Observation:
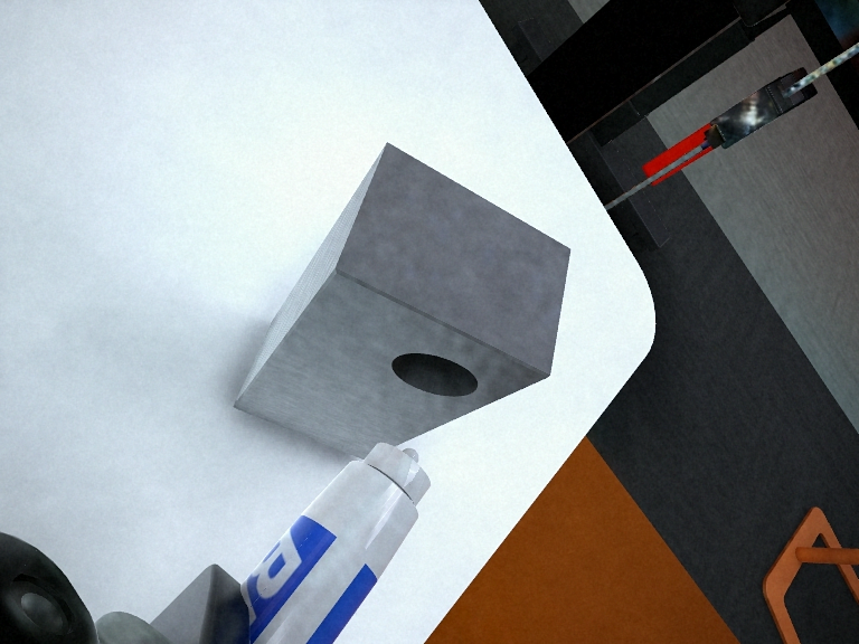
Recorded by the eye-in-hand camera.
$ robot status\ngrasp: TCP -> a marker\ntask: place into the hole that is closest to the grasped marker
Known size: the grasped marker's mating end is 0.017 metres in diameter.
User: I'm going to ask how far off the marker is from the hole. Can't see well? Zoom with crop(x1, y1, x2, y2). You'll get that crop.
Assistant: crop(180, 214, 610, 644)
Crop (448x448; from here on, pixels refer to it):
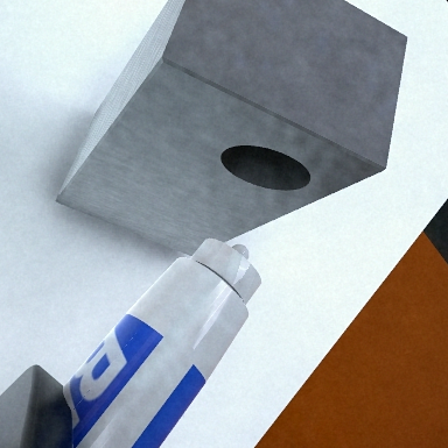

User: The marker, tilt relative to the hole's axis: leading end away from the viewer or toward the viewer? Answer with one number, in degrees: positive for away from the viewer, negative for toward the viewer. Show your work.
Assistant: If it were straight, the marker would be seen about 73° from end-on
It's seen about 70° from end-on
Its rear end leans 73 - 70 = 3° toward the viewer, so its leading end points away from the viewer
Answer: +3

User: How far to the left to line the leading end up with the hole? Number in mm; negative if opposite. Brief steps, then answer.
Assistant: Leading end at (245, 246), hole at (265, 169)
Gap along the axis ≈ 17.8 mm
Pushed straight in, it lands at (268, 160)
Its miss has a component of 1.1 px to the right
Scale that way ≈ 5.07 px/mm
Offset = 1.1 / 5.07 = 0.2 mm
Answer: +0.2

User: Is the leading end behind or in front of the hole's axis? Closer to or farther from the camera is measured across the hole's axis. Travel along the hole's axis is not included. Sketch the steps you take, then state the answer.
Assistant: Leading end at (245, 246), hole at (265, 169)
Gap along the axis ≈ 17.8 mm
Pushed straight in, it lands at (268, 160)
Its miss has a component of 9.0 px toward the viewer
Scale that way ≈ 2.16 px/mm
Offset = 9.0 / 2.16 = 4.2 mm
Answer: in front

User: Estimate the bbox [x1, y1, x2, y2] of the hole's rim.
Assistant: [221, 145, 310, 190]

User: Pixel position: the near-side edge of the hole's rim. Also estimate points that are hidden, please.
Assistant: (270, 149)

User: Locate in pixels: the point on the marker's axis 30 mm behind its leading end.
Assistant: (131, 392)

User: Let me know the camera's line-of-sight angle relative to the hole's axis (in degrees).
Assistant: 65 degrees

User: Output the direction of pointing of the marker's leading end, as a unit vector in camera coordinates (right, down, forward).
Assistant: [0.58, -0.64, 0.50]

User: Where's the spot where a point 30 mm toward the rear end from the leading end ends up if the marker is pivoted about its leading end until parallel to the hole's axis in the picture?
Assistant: (195, 427)

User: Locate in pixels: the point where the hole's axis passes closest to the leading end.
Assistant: (242, 253)
